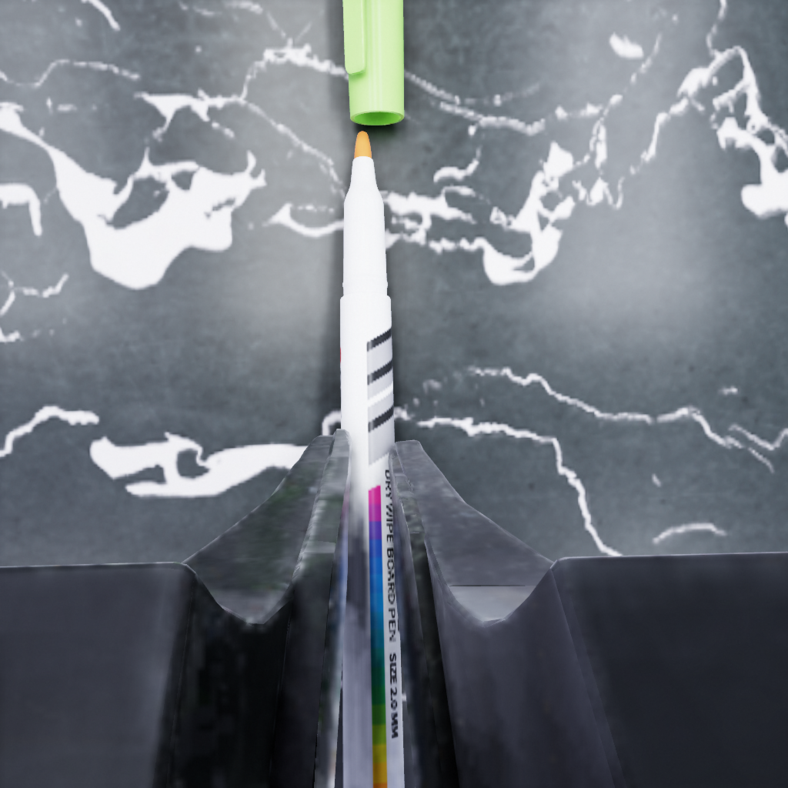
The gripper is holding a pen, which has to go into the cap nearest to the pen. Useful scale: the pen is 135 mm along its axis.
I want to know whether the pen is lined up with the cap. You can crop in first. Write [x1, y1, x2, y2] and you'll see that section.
[250, 70, 470, 290]
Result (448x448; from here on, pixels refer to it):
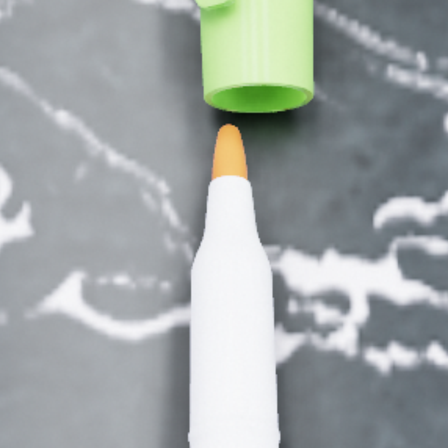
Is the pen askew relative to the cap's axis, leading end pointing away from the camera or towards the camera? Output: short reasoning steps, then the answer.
If it were straight, the pen would be seen about 76° from end-on
It's seen about 60° from end-on
Its tail end leans 76 - 60 = 16° towards the camera, so its leading end points away from the camera
So: Away
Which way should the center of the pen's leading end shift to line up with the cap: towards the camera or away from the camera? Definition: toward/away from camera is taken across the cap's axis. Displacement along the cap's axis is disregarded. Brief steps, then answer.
Leading end at [228, 126], cap at [258, 98]
Gap along the axis ≈ 1.8 mm
Pushed straight in, it lands at [228, 107]
Its miss has a component of 8.4 px away from the camera
Scale that way ≈ 2.74 px/mm
Offset = 8.4 / 2.74 = 3.1 mm
So: Towards
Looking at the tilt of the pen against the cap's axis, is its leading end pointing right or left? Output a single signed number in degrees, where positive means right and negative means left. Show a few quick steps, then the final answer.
Leading end at [228, 126]
30 mm back along its center line: [234, 409]
If it were straight, that would be at [238, 427]
The difference has a component of 2.6 px left
At about 10.07 px/mm, that's 2.6 / 10.07 = 0.3 mm
Its tail end leans asin(0.3 / 30) = 1° that way, so its leading end points right
So: 1
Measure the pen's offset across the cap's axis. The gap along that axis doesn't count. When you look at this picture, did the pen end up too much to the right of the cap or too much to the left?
left
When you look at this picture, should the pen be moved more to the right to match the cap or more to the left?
right
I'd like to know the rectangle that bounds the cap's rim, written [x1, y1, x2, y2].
[212, 85, 305, 111]
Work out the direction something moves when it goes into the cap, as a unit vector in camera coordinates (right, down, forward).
[-0.03, -1.00, -0.07]
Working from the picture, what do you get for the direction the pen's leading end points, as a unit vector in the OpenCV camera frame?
[-0.02, -0.98, 0.20]
